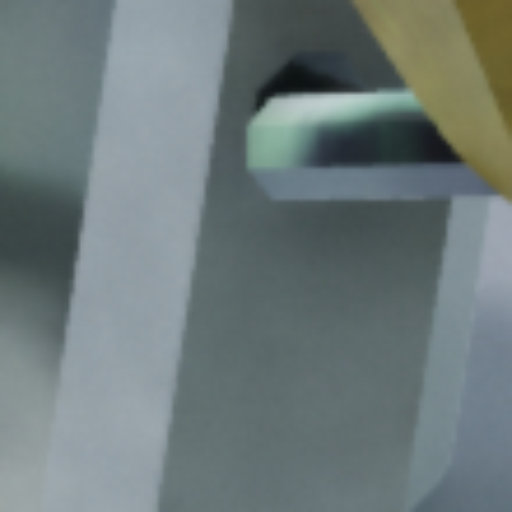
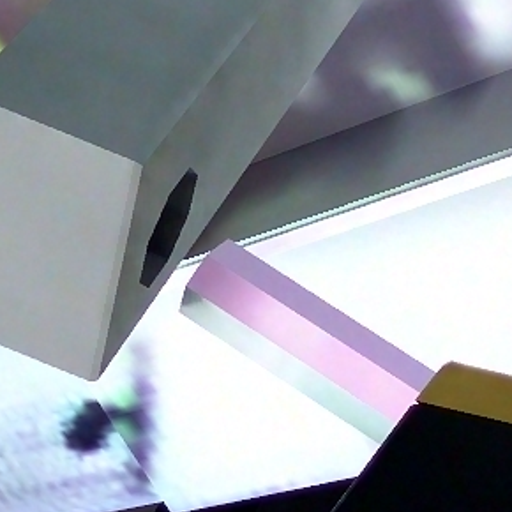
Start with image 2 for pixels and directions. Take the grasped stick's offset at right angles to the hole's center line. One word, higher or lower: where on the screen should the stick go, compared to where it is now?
higher

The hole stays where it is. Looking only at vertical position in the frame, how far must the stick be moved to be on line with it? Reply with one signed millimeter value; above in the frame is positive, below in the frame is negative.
+3 mm

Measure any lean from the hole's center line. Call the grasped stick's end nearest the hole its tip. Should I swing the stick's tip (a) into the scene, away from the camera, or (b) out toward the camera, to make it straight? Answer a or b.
b

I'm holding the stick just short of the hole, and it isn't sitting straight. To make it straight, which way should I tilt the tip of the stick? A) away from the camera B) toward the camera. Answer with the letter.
B

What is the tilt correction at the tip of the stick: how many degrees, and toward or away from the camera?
11° toward the camera

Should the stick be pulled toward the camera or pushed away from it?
pulled

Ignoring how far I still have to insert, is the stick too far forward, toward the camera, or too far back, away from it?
It's too far back.

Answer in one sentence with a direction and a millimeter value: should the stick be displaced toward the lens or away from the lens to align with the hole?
It should be displaced 4 mm toward the lens.

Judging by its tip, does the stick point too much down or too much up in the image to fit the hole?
up
